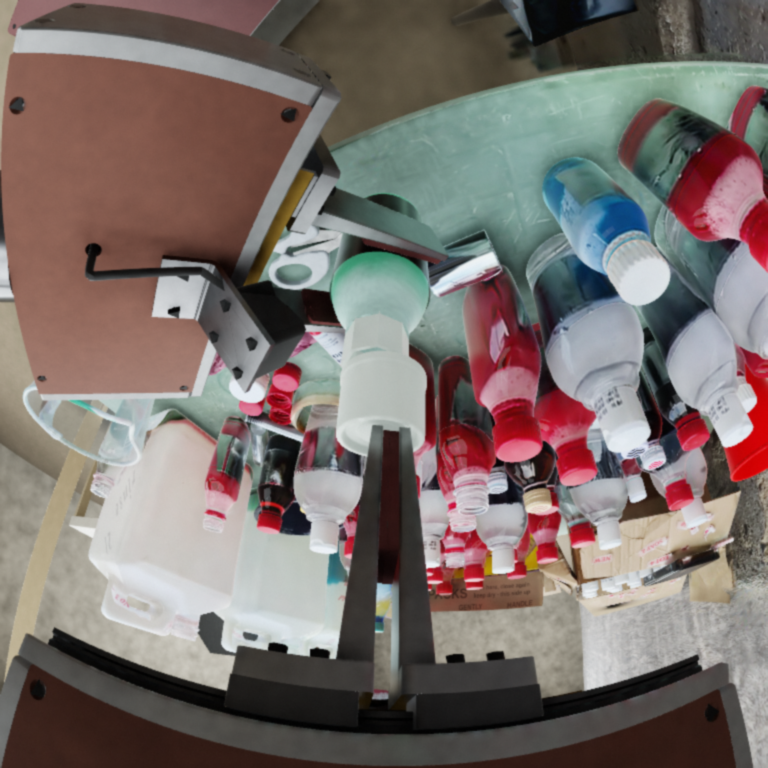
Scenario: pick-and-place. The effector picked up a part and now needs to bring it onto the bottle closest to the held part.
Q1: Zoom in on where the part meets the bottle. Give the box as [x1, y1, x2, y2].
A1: [290, 300, 440, 450]
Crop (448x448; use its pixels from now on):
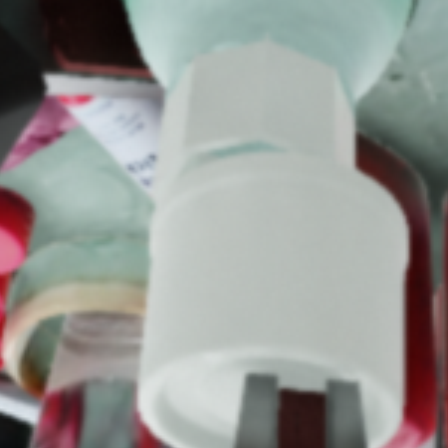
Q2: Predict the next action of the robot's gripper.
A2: Swing the part's tail end 3° to the near side, pivoting on its leading end. Shift the part 3.4 mm left and 1.9 mm to the far side. Then slide it straight on.
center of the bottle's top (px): (253,205)
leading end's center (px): (280,228)
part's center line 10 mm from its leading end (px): (276,296)
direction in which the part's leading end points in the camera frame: [0.04, -0.81, 0.59]
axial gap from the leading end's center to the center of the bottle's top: 5.3 mm
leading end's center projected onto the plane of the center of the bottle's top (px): (281,196)
